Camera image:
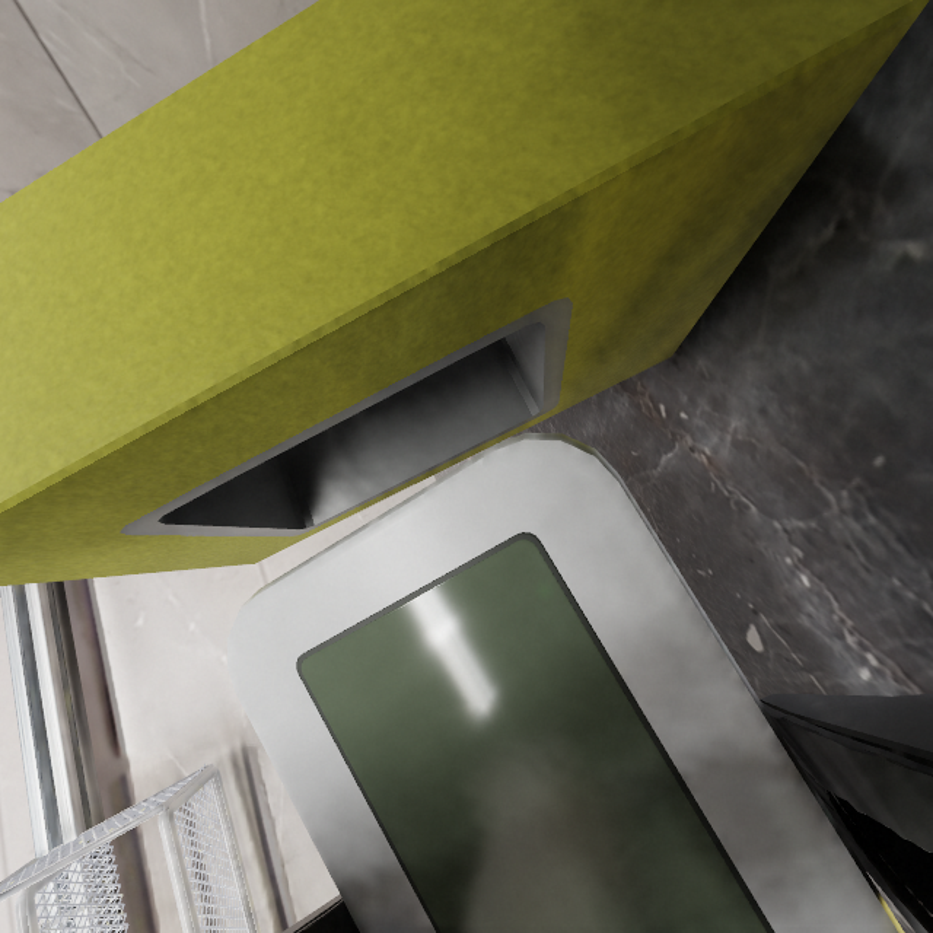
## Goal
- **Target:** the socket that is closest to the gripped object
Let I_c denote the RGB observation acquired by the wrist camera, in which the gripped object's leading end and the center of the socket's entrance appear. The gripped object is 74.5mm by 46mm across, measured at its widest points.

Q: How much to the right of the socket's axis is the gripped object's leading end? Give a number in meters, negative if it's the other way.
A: 0.000
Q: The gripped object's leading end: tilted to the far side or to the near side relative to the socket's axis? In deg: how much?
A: Near side, 9°
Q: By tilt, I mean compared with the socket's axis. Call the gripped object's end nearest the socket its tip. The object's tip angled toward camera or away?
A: toward
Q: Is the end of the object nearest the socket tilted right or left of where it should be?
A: left
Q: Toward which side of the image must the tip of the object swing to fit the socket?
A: Right
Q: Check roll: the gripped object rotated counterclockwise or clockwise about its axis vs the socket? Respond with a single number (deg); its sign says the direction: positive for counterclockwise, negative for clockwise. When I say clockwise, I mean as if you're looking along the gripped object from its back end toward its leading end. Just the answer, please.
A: 6
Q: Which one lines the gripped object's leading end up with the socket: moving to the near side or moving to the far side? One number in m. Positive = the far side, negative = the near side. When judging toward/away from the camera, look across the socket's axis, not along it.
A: 0.000
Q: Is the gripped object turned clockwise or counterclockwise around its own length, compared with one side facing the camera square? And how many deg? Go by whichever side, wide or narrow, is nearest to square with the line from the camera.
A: Counterclockwise, 20°
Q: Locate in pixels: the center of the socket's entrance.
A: (389, 454)
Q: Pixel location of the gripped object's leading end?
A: (409, 505)
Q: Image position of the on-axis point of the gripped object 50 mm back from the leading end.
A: (530, 715)
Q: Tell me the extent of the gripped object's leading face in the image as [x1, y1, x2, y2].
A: [225, 423, 532, 608]
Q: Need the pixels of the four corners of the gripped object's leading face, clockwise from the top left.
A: (225, 608), (527, 423), (532, 436), (349, 547)
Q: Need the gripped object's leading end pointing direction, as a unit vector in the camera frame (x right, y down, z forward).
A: [-0.51, -0.86, 0.07]
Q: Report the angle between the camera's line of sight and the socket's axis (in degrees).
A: 70°
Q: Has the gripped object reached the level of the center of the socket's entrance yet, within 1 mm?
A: No
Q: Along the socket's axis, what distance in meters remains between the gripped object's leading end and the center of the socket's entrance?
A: 0.012 m
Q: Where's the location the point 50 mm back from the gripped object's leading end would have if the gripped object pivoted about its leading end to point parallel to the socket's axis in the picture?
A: (512, 751)
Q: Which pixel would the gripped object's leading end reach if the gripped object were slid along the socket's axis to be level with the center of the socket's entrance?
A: (388, 455)
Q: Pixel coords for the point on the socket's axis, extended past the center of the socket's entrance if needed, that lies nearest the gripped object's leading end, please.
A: (410, 505)
